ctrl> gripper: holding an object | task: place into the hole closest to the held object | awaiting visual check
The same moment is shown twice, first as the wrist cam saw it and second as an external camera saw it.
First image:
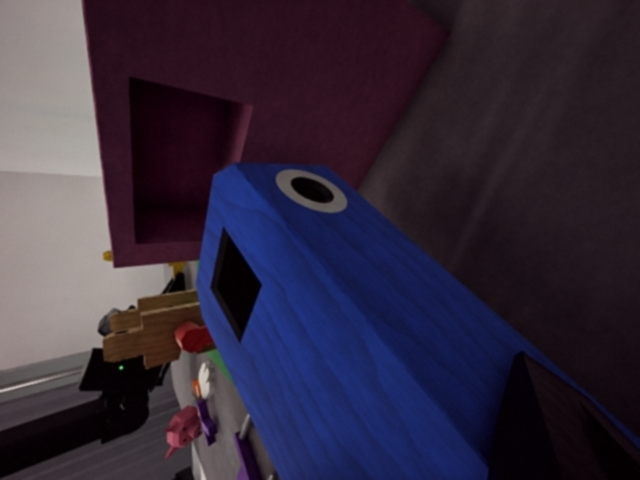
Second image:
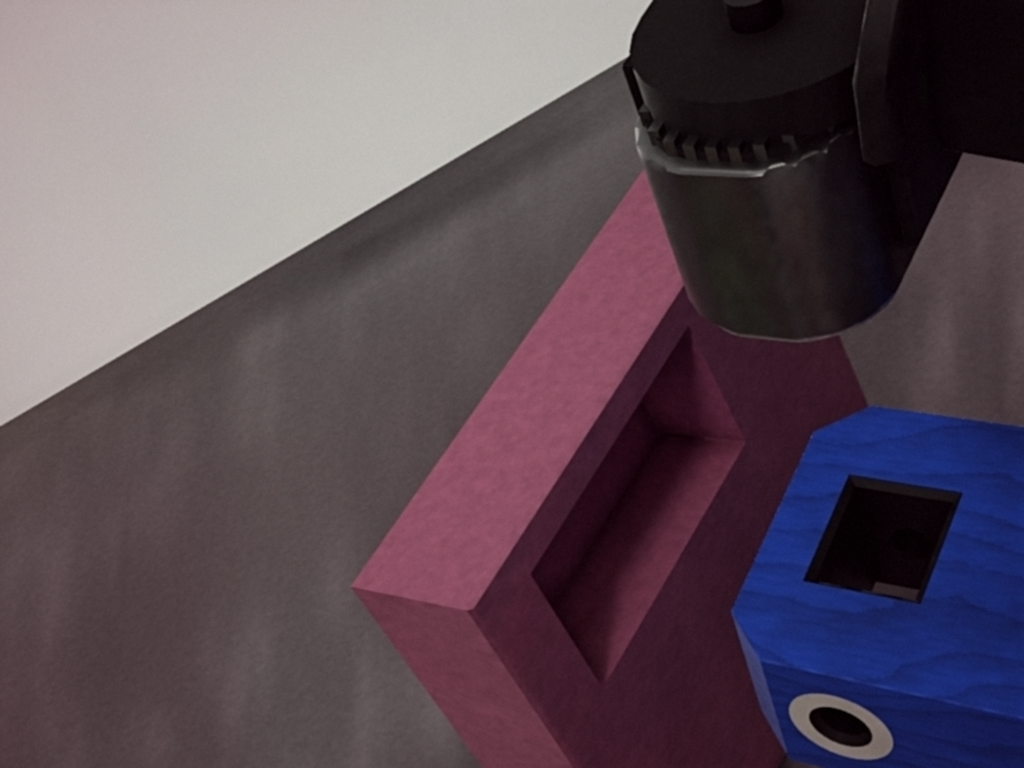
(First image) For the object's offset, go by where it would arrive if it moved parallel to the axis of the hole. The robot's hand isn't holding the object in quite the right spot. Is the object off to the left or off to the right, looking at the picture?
It's off to the right.

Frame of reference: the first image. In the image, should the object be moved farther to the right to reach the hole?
No

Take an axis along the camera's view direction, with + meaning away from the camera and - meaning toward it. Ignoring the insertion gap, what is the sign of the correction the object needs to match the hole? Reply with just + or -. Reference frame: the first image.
-

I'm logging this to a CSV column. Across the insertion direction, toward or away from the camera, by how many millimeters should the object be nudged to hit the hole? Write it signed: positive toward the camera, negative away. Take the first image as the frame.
5.0

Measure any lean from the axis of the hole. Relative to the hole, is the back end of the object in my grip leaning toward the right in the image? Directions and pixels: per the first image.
Yes

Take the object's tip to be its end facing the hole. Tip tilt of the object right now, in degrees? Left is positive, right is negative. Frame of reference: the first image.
+10°
